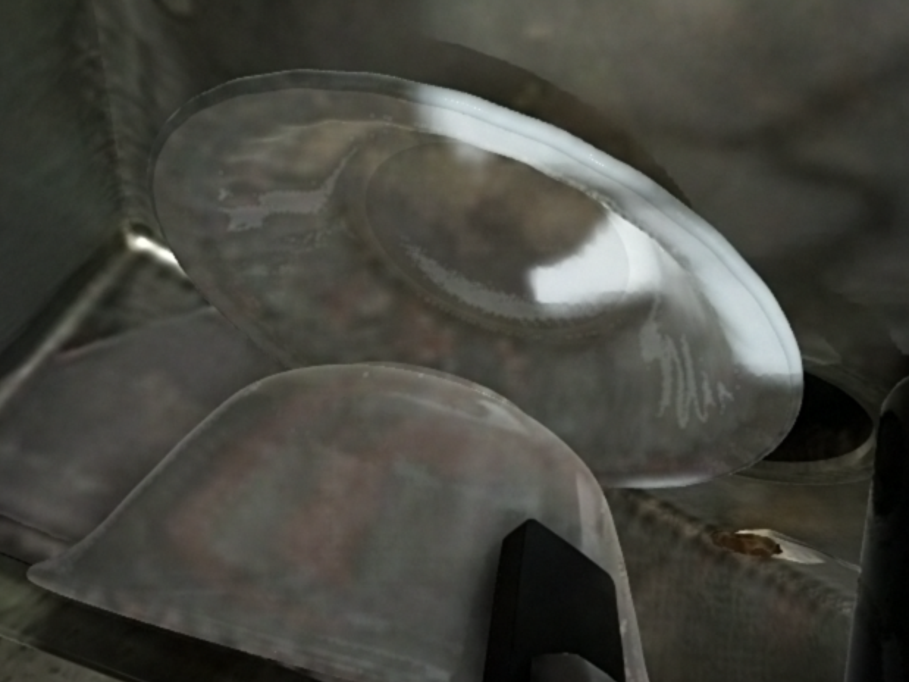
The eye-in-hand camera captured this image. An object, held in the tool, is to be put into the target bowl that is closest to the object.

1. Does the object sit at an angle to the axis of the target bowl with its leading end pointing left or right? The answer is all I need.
left
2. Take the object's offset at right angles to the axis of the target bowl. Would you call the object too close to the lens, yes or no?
No
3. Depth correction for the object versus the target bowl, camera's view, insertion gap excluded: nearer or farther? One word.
nearer
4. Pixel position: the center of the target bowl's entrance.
(448, 352)
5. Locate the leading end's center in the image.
(432, 408)
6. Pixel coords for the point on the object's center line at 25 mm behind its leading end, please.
(408, 493)
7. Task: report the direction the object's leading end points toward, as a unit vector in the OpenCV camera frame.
[0.22, -0.82, 0.53]
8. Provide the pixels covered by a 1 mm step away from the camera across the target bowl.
1.5
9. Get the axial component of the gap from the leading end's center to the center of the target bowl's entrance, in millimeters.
13.2
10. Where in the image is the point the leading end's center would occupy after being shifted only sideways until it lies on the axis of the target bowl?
(431, 391)
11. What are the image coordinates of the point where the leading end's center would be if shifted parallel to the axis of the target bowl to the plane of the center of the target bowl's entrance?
(448, 369)
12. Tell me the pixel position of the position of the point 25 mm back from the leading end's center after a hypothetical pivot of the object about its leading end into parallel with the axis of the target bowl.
(398, 489)
